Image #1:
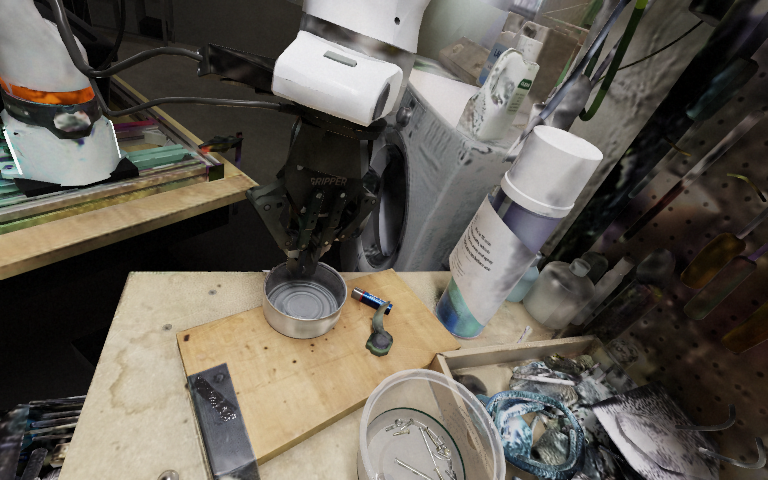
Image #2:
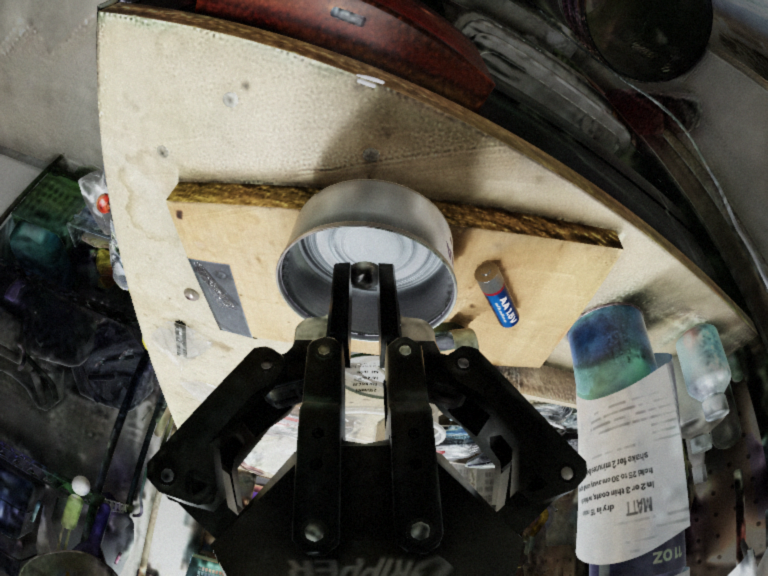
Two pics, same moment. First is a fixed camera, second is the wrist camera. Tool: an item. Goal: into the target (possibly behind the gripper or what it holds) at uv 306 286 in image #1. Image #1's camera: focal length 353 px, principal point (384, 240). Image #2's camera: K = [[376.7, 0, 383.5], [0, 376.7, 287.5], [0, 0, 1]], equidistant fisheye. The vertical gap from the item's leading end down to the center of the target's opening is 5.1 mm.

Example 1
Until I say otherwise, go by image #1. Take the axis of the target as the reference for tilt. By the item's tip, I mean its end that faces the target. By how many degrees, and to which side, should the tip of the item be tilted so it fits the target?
4° to the right
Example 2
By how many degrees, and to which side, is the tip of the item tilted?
4° to the left
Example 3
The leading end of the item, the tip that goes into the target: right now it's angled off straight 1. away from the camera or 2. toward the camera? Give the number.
2
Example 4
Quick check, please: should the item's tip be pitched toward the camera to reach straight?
No
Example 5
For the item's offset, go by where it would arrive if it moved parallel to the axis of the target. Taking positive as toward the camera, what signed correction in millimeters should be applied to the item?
+18 mm
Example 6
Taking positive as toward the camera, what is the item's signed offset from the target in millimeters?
-18 mm
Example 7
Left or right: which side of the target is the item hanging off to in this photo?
left
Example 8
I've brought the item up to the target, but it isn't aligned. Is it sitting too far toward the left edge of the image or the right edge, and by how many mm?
The left edge, 11 mm
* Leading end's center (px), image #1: (298, 270)
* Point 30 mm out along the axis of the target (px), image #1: (310, 266)
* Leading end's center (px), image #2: (364, 273)
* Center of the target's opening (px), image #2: (364, 293)
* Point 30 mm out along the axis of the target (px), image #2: (356, 349)
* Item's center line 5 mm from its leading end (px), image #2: (364, 282)
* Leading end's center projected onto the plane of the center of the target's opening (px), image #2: (366, 263)
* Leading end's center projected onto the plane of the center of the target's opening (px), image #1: (298, 273)
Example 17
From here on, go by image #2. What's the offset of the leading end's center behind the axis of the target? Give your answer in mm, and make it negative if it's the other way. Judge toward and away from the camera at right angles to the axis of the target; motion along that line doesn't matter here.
-21
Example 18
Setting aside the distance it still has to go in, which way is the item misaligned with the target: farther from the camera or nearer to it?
Nearer
